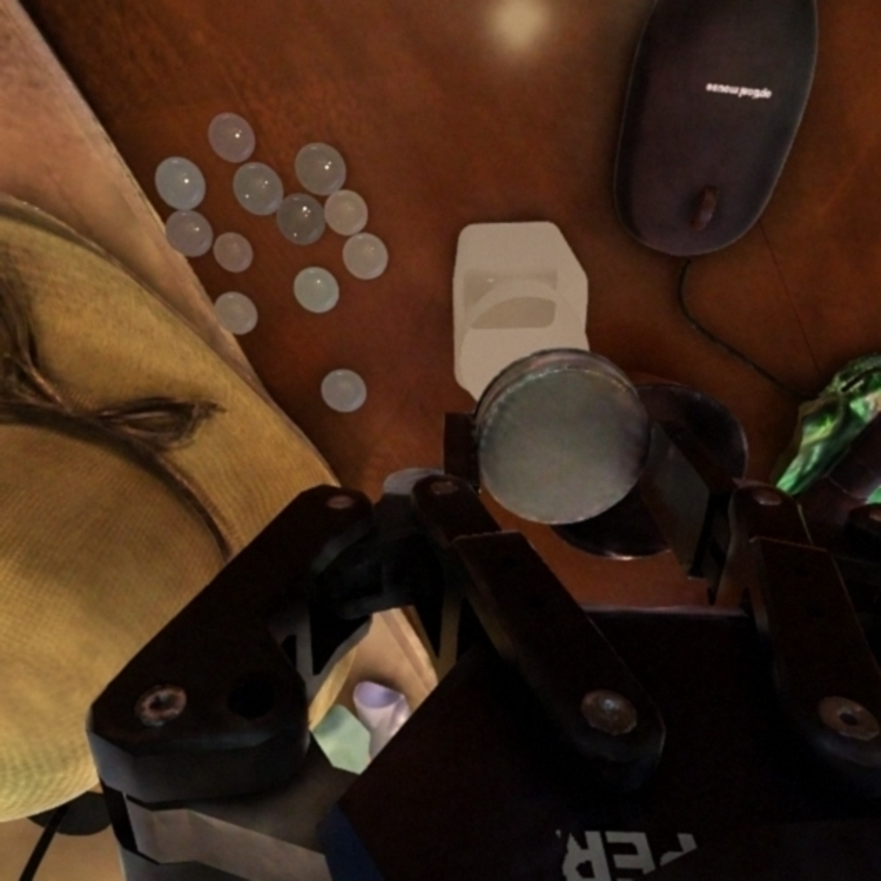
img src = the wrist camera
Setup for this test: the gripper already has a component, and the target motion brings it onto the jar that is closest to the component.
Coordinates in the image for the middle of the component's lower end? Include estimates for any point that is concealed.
[555, 430]

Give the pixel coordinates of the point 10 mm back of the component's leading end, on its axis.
[562, 447]

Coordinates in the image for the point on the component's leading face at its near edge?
[538, 349]

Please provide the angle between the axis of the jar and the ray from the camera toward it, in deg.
22.5

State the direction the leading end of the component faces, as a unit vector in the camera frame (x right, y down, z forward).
[-0.01, -0.43, 0.90]

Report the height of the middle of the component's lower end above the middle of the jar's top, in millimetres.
32

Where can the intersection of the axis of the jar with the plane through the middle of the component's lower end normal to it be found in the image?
[533, 408]

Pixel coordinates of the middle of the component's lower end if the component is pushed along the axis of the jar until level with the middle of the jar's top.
[543, 379]

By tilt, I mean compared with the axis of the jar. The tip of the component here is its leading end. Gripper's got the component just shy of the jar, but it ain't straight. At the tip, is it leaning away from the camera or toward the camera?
Away

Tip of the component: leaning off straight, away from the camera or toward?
Away

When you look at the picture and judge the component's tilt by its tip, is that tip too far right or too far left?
The tip is too far left.

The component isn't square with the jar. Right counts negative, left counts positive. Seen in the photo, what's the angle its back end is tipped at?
-3.6°

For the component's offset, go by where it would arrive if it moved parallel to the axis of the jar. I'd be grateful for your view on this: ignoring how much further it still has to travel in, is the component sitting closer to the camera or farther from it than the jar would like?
farther

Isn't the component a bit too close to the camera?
No

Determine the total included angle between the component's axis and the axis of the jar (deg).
4.3
